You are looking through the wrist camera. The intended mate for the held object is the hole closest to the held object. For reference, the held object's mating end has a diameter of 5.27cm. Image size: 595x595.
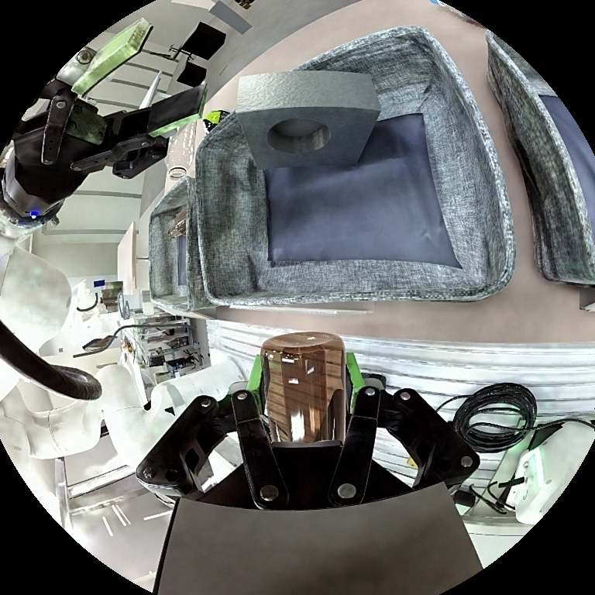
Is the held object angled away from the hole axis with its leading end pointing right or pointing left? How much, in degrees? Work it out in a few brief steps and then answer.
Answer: Leading end at (301, 338)
50 mm back along its center line: (306, 409)
If it were straight, that would be at (305, 409)
The difference has a component of 0.8 px right
At about 1.5 px/mm, that's 0.8 / 1.5 = 0.5 mm
Its rear end leans asin(0.5 / 50) = 1° that way, so its leading end points left
Answer: 1 degree left
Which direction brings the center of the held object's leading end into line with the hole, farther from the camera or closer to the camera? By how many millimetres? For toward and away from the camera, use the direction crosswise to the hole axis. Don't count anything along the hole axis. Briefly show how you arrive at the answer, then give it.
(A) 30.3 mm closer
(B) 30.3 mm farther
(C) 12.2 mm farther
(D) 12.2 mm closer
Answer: Leading end at (301, 338), hole at (298, 137)
Gap along the axis ≈ 156.7 mm
Pushed straight in, it lands at (289, 115)
Its miss has a component of 22.7 px closer to the camera
Scale that way ≈ 0.75 px/mm
Offset = 22.7 / 0.75 = 30.3 mm
Answer: B
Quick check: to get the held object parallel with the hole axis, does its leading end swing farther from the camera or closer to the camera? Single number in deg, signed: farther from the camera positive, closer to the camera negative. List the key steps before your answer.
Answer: Leading end at (301, 338)
50 mm back along its center line: (306, 409)
If it were straight, that would be at (305, 409)
The difference has a component of 0.7 px closer to the camera
At about 0.76 px/mm, that's 0.7 / 0.76 = 0.9 mm
Its rear end leans asin(0.9 / 50) = 1° that way, so its leading end points farther from the camera
Answer: -1
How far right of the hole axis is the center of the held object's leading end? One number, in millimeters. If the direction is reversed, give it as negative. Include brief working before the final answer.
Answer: Leading end at (301, 338), hole at (298, 137)
Gap along the axis ≈ 156.7 mm
Pushed straight in, it lands at (289, 115)
Its miss has a component of 8.0 px left
Scale that way ≈ 1.29 px/mm
Offset = 8.0 / 1.29 = 6.2 mm
Answer: -6.2
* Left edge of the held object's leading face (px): (263, 340)
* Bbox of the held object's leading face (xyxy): [262, 330, 341, 348]
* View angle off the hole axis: 53 degrees
